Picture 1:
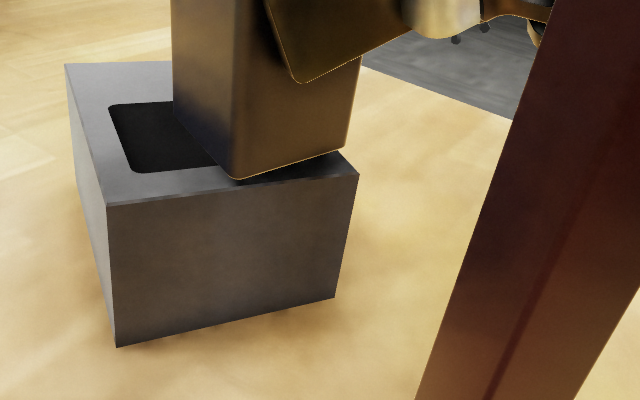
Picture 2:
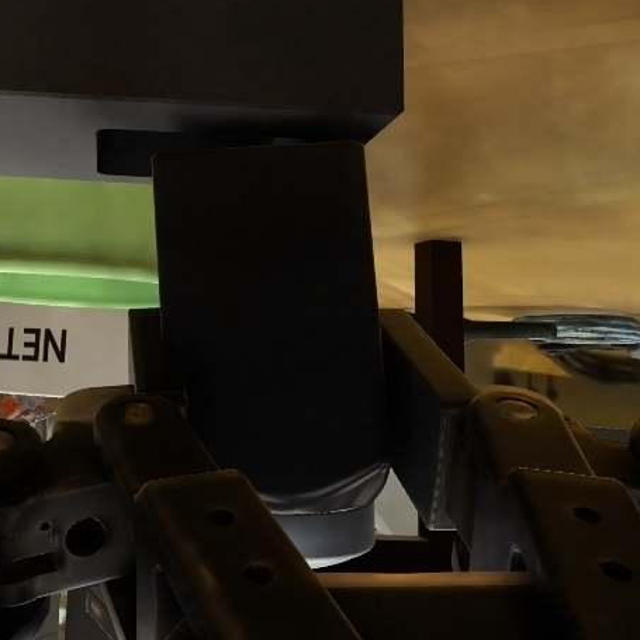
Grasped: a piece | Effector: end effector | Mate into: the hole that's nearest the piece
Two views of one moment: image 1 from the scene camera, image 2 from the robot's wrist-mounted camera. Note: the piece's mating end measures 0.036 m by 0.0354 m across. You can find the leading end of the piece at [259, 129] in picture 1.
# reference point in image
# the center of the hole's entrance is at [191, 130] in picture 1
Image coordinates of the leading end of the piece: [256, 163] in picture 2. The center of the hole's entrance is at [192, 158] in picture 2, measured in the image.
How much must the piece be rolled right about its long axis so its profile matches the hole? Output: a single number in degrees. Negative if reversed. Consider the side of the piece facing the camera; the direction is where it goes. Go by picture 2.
11
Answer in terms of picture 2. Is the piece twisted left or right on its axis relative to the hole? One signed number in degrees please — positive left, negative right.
11
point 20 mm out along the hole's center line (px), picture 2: [188, 255]
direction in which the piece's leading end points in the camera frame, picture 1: [-0.12, 0.78, 0.62]
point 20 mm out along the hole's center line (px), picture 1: [192, 61]
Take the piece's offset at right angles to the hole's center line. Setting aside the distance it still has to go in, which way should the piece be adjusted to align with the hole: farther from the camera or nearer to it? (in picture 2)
Farther
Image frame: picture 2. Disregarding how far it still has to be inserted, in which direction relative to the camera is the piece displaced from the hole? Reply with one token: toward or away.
toward
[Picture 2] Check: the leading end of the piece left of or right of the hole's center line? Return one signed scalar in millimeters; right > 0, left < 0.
12.4
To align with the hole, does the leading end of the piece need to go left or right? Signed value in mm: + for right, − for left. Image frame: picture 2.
-12.4
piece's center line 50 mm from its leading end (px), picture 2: [270, 439]
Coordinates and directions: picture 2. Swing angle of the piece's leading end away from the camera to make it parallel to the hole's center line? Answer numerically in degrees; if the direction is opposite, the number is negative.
4
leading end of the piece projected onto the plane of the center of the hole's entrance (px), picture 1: [257, 143]
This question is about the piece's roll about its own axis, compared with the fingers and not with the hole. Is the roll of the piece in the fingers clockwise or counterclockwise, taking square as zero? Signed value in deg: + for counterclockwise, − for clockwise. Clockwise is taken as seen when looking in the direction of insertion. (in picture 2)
11
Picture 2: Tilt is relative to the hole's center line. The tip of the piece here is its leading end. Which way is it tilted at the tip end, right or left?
left
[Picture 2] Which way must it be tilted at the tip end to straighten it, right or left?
right
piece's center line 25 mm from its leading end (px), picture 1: [264, 43]
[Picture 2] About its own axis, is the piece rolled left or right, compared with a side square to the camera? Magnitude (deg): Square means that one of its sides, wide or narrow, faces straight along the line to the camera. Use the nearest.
0°
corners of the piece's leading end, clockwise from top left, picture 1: [169, 112], [279, 88], [350, 147], [233, 183]
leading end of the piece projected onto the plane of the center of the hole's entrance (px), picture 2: [257, 141]
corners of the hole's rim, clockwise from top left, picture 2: [95, 127], [310, 139], [270, 183], [96, 174]
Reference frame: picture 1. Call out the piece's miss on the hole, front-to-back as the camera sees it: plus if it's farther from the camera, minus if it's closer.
-4.7 mm
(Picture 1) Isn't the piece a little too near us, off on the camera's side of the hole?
Yes
